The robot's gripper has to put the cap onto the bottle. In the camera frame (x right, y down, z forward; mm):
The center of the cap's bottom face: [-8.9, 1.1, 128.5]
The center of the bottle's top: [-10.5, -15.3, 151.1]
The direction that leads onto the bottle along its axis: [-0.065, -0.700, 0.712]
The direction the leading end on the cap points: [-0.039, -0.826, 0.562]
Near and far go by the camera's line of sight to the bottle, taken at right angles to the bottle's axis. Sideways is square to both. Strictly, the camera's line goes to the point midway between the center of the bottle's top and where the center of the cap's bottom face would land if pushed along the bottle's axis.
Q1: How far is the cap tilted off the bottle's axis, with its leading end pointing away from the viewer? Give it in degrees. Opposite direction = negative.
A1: -11.3
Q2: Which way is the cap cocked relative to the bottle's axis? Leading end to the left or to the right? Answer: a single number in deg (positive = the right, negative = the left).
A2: 1.1
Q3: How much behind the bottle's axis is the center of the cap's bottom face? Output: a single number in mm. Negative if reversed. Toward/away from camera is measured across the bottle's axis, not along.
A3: -4.1
